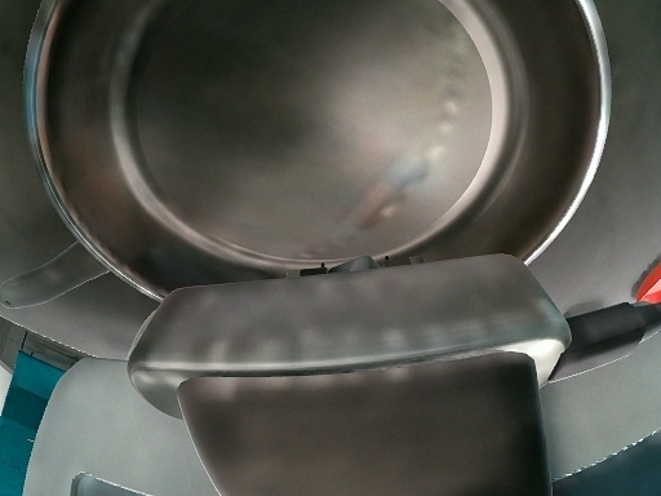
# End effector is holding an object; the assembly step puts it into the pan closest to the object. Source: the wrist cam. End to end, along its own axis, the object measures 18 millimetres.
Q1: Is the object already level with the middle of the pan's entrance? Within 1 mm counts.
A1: no
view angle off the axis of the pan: 45 degrees
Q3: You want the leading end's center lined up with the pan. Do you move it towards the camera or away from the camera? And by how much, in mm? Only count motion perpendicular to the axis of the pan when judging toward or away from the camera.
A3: 19.8 mm towards
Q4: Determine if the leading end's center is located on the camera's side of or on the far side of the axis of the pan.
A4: far side
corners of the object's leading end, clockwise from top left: (326, 266), (368, 250), (387, 272), (348, 285)
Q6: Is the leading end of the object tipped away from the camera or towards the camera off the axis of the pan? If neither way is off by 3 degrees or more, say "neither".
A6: neither
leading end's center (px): (357, 269)
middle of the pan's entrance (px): (315, 209)
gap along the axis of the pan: 13.6 mm
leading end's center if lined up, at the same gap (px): (315, 238)
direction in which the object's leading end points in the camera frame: [-0.03, -0.78, 0.62]
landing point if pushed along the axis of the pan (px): (354, 242)
